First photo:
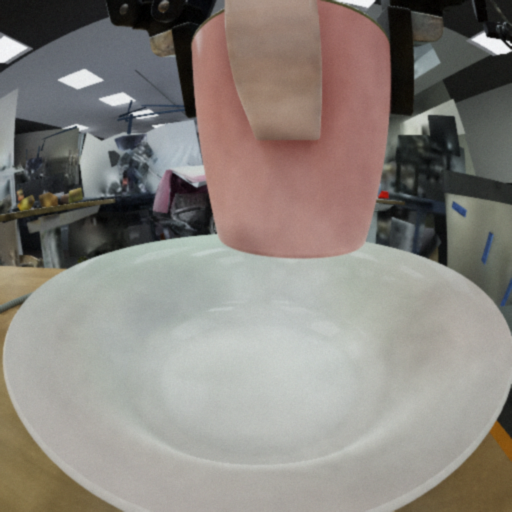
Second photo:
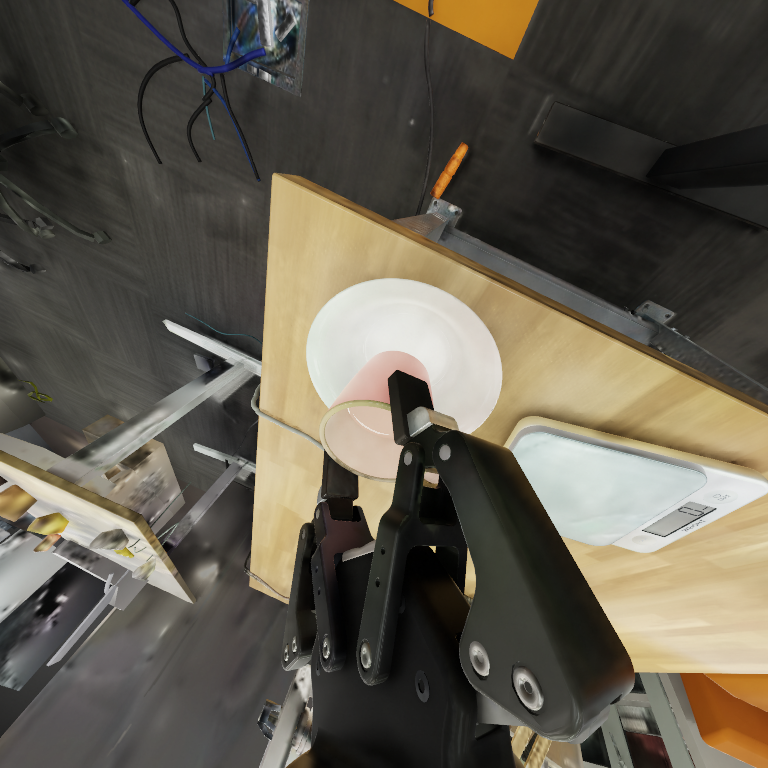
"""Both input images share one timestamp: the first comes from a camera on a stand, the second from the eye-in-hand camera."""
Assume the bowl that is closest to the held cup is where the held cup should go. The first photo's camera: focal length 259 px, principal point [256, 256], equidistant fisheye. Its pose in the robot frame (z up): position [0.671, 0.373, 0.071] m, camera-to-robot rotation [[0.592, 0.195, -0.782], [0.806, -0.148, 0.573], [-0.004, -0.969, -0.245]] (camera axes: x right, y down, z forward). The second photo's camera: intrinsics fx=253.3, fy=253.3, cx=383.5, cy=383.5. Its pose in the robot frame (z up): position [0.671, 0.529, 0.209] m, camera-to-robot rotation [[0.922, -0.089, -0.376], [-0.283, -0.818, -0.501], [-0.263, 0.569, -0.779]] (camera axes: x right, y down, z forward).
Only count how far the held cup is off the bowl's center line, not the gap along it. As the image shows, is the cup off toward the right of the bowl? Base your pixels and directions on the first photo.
Yes
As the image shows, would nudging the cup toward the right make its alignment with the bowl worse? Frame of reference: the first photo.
Yes
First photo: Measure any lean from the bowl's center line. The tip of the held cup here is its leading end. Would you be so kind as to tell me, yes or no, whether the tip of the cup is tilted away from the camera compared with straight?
Yes
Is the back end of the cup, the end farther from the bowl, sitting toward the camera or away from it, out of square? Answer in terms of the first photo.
Toward the camera
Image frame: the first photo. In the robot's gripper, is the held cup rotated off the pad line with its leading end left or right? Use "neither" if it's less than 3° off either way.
neither
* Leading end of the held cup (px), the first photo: [291, 238]
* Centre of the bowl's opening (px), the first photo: [258, 269]
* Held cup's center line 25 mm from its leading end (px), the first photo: [293, 163]
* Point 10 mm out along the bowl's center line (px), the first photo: [258, 240]
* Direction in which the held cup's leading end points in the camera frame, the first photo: [0.01, 0.95, 0.30]
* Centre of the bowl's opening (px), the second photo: [395, 381]
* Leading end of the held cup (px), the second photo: [396, 378]
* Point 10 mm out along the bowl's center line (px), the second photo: [392, 388]
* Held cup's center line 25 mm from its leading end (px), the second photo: [389, 399]
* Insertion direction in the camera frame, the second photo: [0.26, -0.57, 0.78]
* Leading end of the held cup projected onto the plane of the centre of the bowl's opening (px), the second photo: [399, 370]
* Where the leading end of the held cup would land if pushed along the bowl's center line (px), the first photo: [290, 268]
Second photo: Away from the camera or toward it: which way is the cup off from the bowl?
toward
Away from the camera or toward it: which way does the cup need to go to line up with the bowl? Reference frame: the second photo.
away
